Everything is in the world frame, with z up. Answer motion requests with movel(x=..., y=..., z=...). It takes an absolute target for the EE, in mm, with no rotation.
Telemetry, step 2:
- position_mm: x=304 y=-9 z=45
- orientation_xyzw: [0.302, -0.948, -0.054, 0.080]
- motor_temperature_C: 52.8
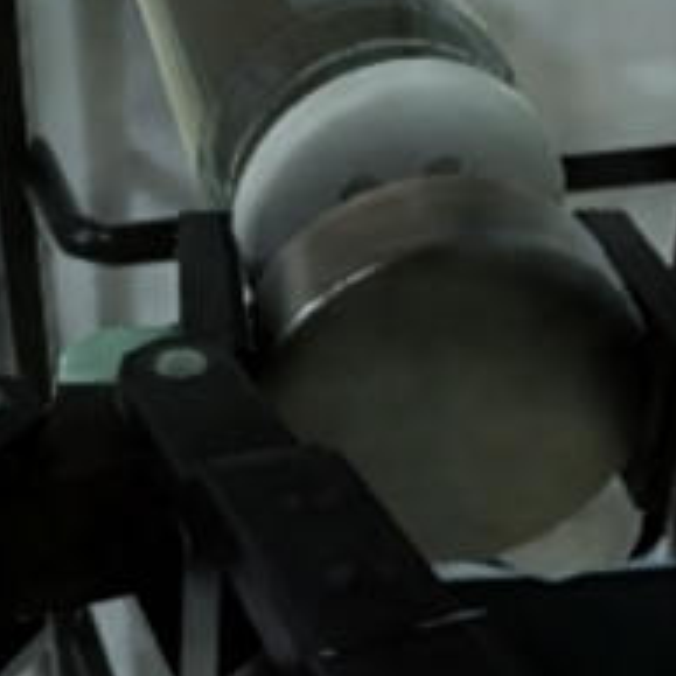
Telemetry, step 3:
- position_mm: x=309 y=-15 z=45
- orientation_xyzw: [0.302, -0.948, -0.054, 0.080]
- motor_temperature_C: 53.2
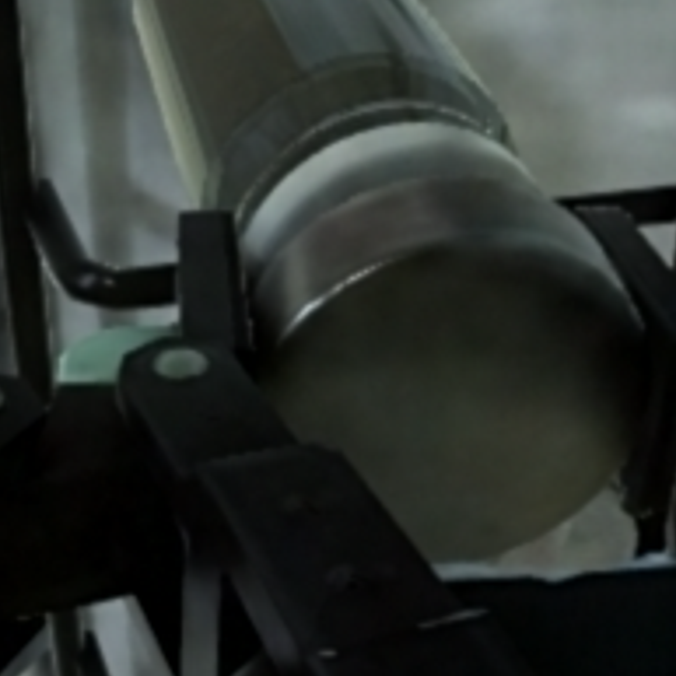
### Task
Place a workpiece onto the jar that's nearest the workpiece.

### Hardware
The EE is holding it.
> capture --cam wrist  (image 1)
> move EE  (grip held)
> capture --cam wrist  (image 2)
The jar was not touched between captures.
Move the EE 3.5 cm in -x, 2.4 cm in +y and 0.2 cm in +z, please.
movel(x=274, y=9, z=47)
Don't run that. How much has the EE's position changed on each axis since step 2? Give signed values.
x=5 y=-6 z=0
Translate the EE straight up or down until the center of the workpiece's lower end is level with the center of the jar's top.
movel(x=309, y=-15, z=35)
